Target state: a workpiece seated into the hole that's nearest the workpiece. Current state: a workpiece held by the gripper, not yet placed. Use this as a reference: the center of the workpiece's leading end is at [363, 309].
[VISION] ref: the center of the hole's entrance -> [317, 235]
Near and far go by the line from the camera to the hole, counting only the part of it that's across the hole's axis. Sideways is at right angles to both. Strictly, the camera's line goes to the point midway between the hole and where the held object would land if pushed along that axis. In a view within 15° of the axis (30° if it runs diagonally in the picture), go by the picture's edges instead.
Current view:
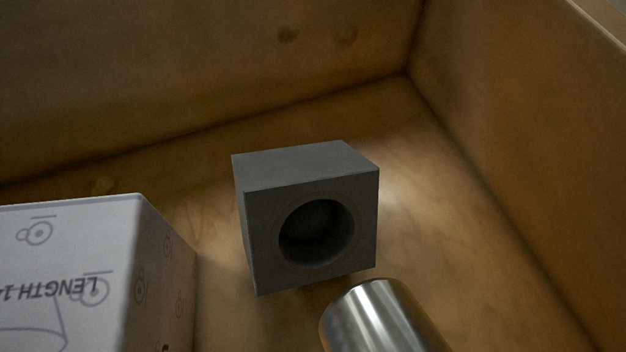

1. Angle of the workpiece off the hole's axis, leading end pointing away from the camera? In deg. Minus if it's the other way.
-10
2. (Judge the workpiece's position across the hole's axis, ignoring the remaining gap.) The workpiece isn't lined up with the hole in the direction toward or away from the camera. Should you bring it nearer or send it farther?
Nearer
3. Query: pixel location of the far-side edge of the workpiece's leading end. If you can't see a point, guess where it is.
[376, 330]
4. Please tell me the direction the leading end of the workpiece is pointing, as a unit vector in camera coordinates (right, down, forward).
[-0.33, -0.52, 0.79]
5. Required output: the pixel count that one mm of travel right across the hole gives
3.0
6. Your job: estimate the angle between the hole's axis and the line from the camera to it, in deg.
37
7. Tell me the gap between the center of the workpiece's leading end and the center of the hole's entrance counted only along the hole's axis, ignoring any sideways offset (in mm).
31.7
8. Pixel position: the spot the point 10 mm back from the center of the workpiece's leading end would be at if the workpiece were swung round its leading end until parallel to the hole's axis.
[381, 339]
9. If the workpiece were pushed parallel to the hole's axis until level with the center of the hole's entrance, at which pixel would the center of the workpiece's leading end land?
[322, 243]
